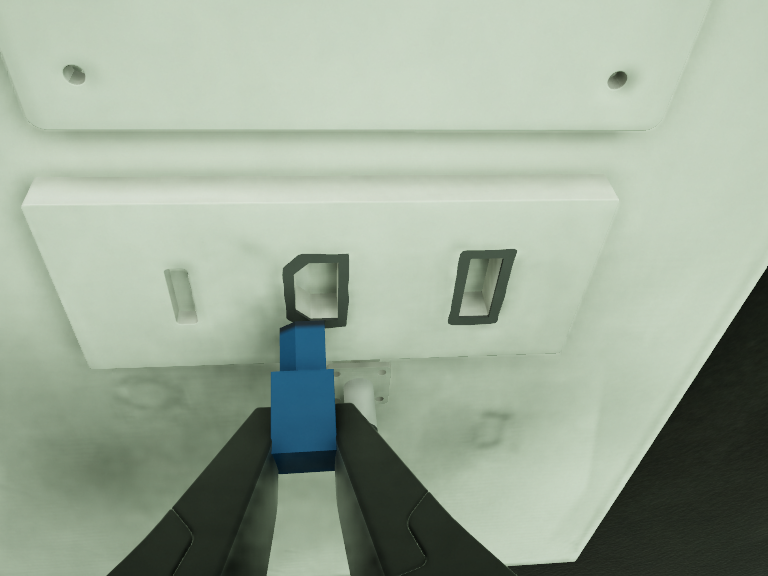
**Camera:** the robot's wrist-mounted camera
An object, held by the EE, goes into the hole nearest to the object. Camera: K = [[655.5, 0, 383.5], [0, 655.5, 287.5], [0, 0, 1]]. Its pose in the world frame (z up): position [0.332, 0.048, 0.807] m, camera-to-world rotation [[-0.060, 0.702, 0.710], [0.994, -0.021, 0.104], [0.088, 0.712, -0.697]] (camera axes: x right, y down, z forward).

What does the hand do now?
Tilt the object's rear end 19° closer to the camera, pivoting on its leading end. Shift the object 3.0 mm right. Then push it straight in.
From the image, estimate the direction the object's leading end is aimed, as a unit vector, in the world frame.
[-0.33, -0.01, -0.94]
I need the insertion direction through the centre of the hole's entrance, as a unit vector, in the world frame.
[0.00, 0.00, -1.00]
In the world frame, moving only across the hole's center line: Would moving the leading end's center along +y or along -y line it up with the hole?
+y
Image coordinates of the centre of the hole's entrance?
(316, 293)
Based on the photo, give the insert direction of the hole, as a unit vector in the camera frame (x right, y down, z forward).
[-0.09, -0.71, 0.70]
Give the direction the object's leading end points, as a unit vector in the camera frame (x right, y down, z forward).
[-0.07, -0.90, 0.42]
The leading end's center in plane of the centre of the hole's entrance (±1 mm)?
No
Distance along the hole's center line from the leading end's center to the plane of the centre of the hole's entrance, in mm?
12.9 mm
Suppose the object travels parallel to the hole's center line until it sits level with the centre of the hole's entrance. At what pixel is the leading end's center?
(302, 292)
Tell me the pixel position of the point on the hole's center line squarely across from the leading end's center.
(317, 337)
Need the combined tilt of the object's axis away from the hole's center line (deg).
19°
